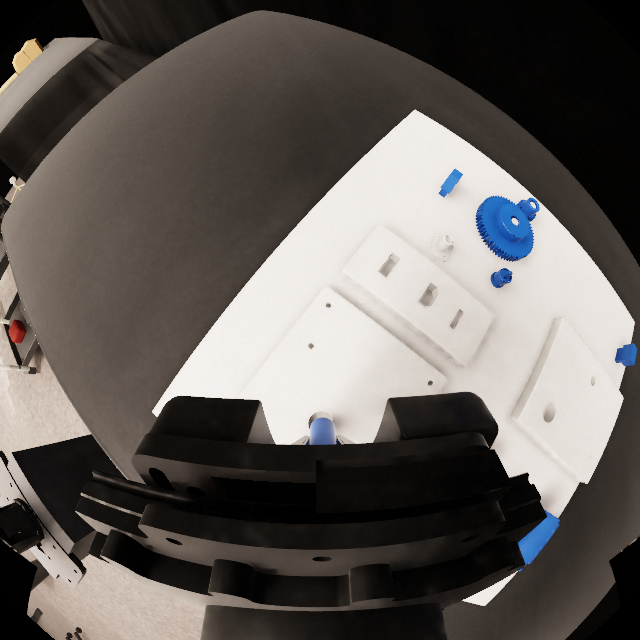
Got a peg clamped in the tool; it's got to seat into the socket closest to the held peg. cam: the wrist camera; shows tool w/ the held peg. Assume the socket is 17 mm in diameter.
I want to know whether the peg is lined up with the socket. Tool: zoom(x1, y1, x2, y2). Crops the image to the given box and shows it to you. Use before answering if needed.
zoom(270, 380, 370, 480)
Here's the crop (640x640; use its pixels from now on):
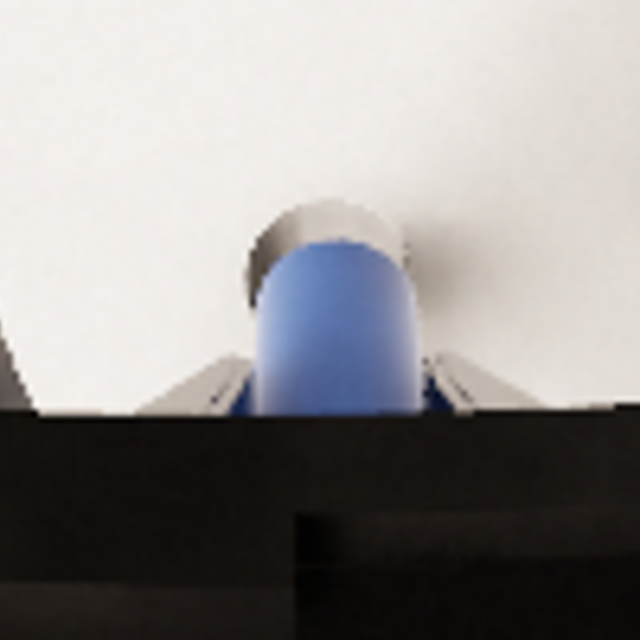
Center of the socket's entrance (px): (328, 280)
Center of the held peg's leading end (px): (336, 307)
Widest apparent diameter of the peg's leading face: 159 px
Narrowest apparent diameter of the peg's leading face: 137 px
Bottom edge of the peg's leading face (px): (336, 374)
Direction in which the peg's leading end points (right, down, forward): [0.00, -0.10, 0.99]
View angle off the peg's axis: 27.4 deg
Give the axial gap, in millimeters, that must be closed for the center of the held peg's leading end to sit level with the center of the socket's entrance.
Hard to tell from nearly end-on: probably 0 to 17 mm. A look from the side would settle it.
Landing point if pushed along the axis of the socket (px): (335, 296)
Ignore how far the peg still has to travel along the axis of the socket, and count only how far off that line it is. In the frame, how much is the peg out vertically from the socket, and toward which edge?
2 mm, toward the bottom edge
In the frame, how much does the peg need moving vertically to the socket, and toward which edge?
2 mm, toward the top edge
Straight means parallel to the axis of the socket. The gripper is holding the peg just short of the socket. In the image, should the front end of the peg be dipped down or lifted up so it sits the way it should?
down
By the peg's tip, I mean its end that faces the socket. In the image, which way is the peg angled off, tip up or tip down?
Tip up
